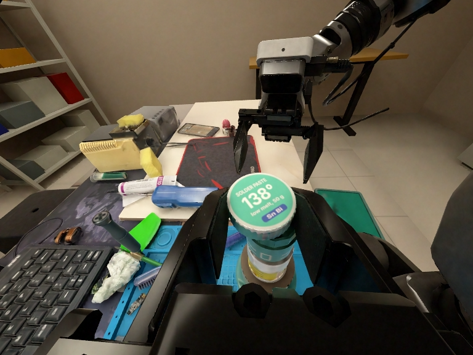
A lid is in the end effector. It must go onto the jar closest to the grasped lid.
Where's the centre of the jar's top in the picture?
[272, 215]
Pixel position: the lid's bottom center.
[259, 208]
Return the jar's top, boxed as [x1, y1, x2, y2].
[246, 195, 300, 241]
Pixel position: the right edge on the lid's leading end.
[292, 213]
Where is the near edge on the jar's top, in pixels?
[270, 240]
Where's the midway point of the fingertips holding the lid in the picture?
[258, 190]
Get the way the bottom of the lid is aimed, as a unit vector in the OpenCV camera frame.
[0.07, 0.66, 0.74]
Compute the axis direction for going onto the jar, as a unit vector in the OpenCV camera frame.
[0.07, 0.72, 0.69]
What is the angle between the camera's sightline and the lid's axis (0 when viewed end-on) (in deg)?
31
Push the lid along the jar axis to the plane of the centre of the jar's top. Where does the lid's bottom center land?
[259, 213]
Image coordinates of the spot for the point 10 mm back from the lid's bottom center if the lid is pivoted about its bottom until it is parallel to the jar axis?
[260, 198]
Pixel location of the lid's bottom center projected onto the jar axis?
[273, 210]
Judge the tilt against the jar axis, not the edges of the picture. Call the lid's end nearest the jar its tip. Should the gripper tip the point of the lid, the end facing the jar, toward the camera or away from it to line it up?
Toward the camera
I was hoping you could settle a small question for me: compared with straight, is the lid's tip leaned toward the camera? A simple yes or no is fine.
No
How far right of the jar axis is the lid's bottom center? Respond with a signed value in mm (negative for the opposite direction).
-8
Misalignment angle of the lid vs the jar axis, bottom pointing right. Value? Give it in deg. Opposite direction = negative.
-1
